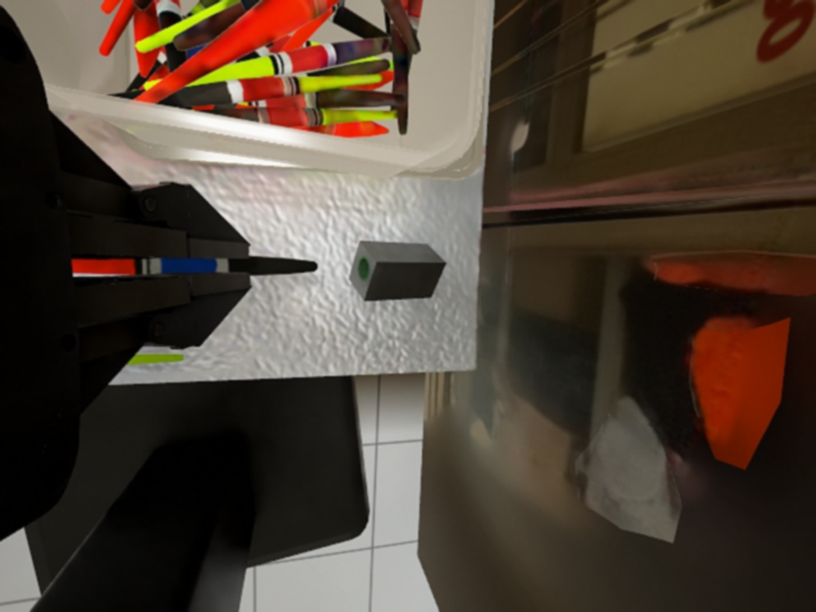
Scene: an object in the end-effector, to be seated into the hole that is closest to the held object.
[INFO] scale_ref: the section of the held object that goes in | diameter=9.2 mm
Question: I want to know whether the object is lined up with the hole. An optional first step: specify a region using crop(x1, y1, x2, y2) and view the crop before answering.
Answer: crop(240, 170, 420, 350)
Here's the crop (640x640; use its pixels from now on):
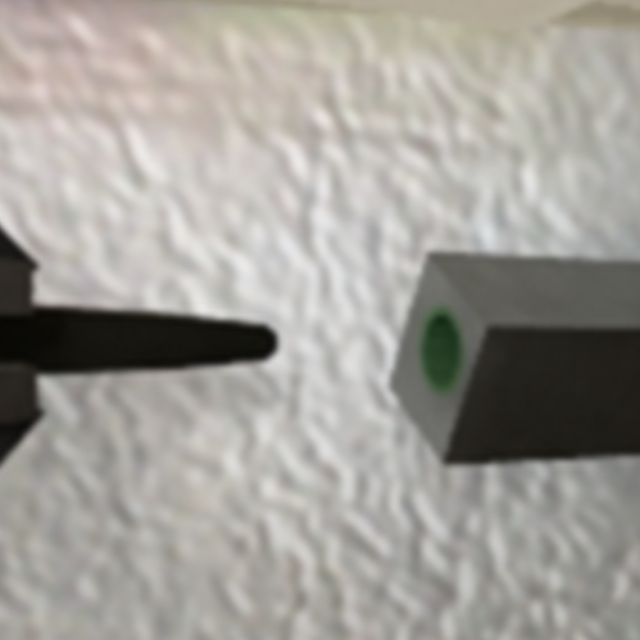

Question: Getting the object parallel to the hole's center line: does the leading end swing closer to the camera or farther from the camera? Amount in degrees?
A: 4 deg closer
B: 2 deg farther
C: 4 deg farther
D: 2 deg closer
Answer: A

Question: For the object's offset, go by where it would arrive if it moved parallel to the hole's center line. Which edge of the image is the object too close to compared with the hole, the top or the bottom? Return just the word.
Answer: top

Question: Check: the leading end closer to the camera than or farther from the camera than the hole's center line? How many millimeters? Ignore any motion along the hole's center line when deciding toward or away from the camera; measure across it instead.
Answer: 4.1 mm farther

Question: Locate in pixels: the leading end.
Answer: (273, 342)

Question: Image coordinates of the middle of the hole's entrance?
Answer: (441, 350)

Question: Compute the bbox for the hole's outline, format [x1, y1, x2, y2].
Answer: [423, 314, 459, 386]

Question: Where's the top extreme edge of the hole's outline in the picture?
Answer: (440, 314)

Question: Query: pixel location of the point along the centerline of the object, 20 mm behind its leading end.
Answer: (131, 341)

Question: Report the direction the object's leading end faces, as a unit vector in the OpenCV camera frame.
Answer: [0.76, -0.06, 0.64]

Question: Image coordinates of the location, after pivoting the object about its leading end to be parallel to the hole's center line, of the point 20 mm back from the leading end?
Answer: (127, 341)

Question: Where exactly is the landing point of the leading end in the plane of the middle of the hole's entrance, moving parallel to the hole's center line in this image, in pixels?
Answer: (427, 343)
